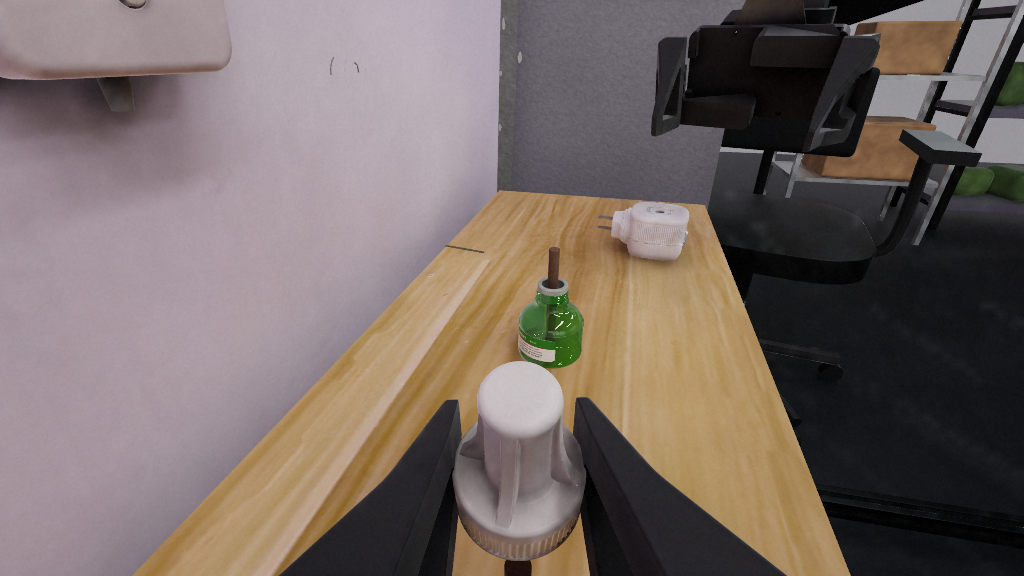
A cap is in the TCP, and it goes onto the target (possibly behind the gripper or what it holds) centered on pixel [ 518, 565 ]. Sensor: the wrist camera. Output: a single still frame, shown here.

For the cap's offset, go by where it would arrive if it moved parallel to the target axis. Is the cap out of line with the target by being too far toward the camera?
No
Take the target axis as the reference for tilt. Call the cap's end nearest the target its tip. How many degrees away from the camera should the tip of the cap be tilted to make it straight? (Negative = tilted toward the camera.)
-16°
